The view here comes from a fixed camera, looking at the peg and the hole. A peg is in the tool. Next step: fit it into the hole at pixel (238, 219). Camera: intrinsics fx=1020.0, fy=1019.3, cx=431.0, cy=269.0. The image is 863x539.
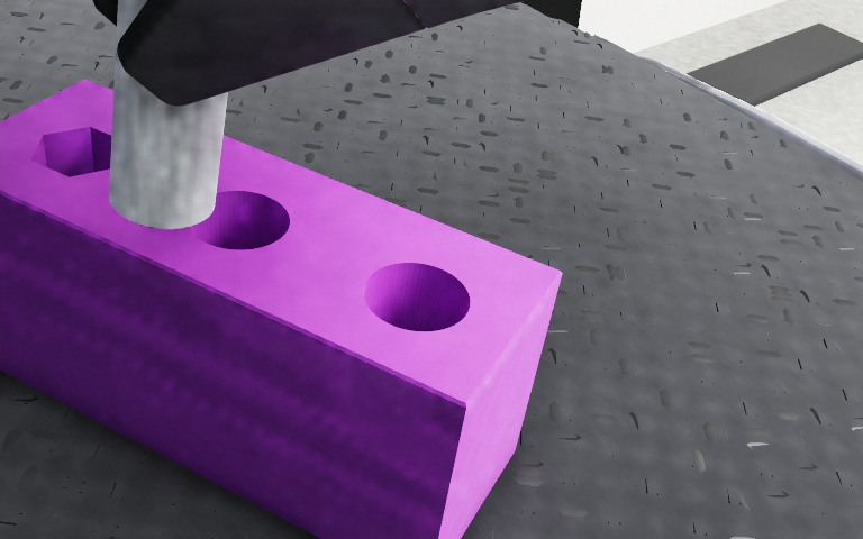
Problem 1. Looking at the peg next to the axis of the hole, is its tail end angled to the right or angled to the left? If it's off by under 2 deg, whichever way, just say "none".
Right
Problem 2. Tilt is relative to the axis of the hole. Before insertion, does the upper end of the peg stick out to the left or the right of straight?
right
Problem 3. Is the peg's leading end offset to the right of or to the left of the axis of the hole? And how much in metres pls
Left, 0.0122 m
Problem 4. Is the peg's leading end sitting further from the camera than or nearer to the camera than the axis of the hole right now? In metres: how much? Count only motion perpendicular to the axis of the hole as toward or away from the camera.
Nearer, 0.0104 m
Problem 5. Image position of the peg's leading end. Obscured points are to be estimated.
(162, 201)
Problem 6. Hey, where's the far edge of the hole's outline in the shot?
(237, 190)
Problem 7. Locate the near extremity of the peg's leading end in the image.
(161, 231)
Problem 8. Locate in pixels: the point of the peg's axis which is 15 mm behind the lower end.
(169, 117)
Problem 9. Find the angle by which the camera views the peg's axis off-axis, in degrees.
57 deg
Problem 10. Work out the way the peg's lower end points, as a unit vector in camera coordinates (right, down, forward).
[-0.22, 0.80, 0.56]
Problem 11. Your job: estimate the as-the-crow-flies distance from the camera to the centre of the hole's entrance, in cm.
18.0 cm
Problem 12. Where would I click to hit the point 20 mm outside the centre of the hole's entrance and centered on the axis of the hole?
(240, 118)
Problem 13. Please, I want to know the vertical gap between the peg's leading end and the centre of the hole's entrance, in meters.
0.0107 m
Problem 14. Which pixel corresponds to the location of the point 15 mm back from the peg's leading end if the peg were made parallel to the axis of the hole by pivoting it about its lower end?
(159, 118)
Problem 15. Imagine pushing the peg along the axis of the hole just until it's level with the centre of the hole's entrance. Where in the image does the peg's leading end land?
(164, 256)
